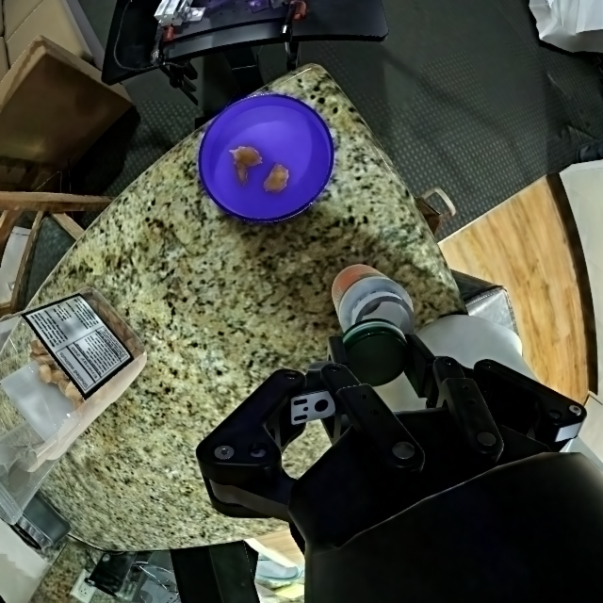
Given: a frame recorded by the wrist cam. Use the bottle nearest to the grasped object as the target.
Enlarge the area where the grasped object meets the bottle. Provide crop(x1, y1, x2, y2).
crop(290, 290, 460, 460)
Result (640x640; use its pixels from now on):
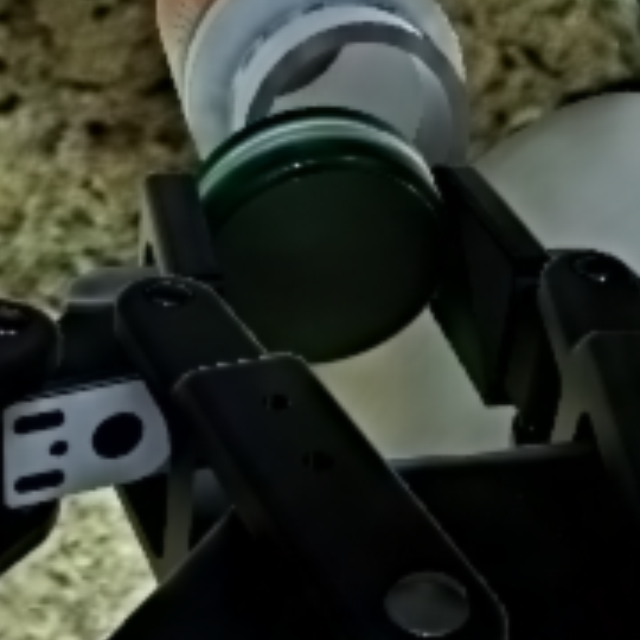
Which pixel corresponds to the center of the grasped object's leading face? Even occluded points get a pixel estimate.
(306, 215)
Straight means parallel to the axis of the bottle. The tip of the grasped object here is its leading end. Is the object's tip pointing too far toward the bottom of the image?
No
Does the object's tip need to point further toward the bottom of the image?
Yes
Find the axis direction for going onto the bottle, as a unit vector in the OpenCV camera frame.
[0.03, -0.24, 0.97]
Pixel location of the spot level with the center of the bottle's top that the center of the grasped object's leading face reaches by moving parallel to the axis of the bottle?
(298, 198)
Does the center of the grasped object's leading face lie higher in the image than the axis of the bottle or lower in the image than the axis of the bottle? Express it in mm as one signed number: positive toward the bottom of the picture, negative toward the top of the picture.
+10
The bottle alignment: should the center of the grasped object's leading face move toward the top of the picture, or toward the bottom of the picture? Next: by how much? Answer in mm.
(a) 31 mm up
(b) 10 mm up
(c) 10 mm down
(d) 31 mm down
b
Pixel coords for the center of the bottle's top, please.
(359, 138)
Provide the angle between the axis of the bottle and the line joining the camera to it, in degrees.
24
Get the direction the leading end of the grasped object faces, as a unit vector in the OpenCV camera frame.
[0.02, -0.46, 0.89]
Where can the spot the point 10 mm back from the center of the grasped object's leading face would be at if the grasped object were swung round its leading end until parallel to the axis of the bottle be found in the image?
(320, 241)
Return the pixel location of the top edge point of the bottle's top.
(368, 20)
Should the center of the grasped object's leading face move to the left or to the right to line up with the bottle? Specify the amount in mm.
9 mm right
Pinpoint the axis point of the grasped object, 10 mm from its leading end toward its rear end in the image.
(318, 255)
